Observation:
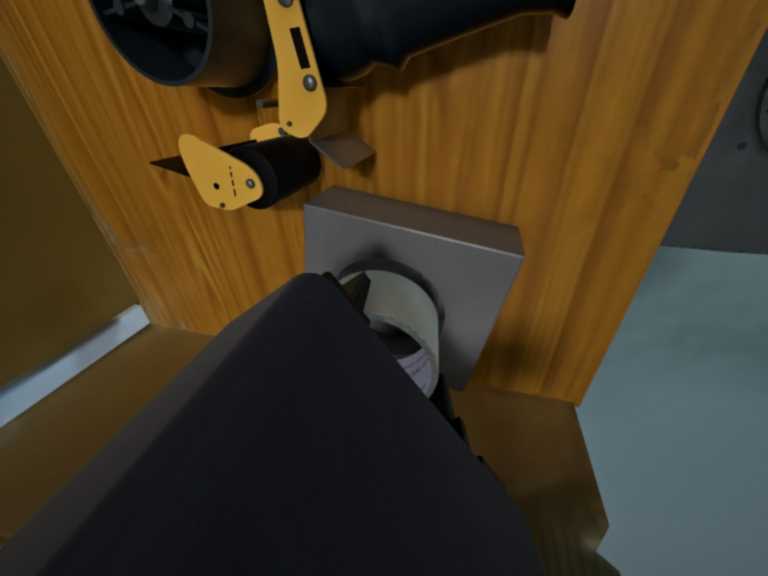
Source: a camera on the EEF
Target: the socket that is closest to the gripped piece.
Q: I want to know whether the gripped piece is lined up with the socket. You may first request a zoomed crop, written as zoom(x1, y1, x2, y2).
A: zoom(310, 210, 500, 400)
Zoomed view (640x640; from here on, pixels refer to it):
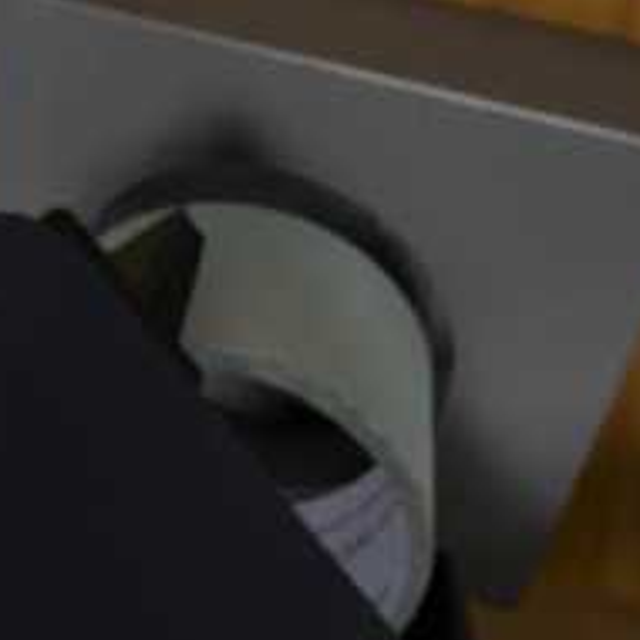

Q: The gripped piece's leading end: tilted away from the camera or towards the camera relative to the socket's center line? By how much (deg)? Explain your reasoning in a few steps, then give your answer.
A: If it were straight, the gripped piece would be seen about 42° from end-on
It's seen about 38° from end-on
Its rear end leans 42 - 38 = 4° towards the camera, so its leading end points away from the camera
=> away, 4 degrees

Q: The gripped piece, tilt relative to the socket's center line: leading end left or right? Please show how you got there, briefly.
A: Leading end at (233,375)
10 mm back along its center line: (225,404)
If it were straight, that would be at (220,405)
The difference has a component of 4.7 px right
At about 4.83 px/mm, that's 4.7 / 4.83 = 1.0 mm
Its rear end leans asin(1.0 / 10) = 6° that way, so its leading end points left
=> left

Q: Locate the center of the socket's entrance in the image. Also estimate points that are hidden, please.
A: (252,341)

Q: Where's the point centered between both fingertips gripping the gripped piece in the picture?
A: (294,419)

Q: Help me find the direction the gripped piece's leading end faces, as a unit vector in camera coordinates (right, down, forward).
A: [0.15, -0.50, 0.85]

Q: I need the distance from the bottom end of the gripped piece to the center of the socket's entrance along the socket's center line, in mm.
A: 11.9 mm

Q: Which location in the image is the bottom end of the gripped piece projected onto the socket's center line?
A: (237,374)

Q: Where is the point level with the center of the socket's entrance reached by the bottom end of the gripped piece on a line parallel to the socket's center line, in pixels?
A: (248,342)

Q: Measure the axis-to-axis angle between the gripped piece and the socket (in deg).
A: 7 degrees
